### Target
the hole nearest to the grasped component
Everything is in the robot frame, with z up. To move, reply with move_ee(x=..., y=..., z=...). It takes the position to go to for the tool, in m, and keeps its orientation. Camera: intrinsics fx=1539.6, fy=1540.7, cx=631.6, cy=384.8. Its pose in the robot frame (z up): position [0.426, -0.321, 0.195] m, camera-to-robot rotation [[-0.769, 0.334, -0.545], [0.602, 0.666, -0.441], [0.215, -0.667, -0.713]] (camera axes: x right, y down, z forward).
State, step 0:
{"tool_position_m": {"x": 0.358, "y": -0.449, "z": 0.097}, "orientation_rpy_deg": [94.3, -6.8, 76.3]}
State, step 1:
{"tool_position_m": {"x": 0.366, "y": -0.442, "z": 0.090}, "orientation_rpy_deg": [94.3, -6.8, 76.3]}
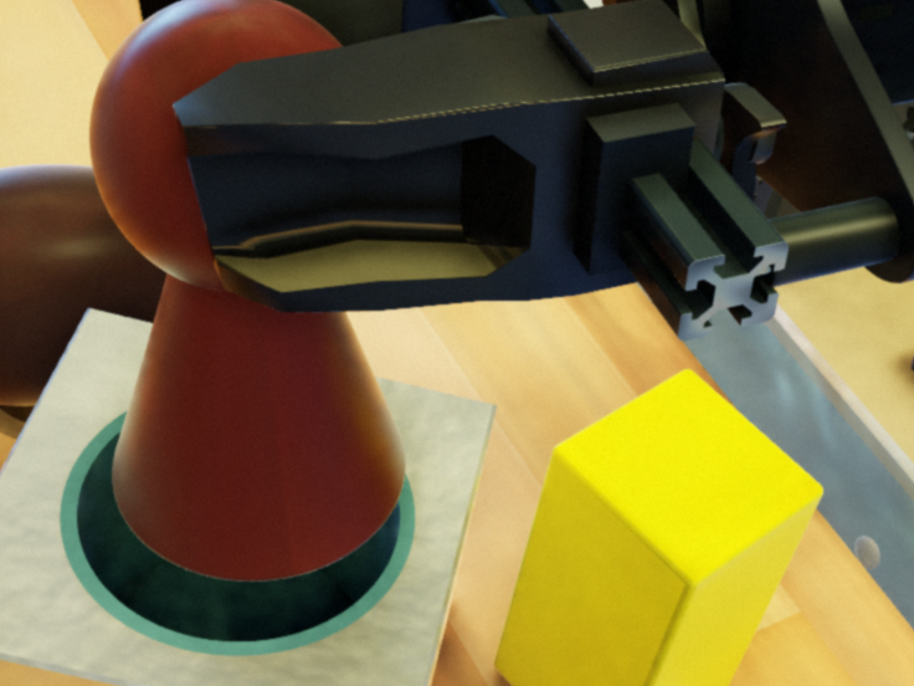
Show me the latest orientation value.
[94.3, -6.8, 76.3]
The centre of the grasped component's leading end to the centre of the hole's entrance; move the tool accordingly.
move_ee(x=0.369, y=-0.441, z=0.085)
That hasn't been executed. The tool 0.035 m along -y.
move_ee(x=0.366, y=-0.477, z=0.090)
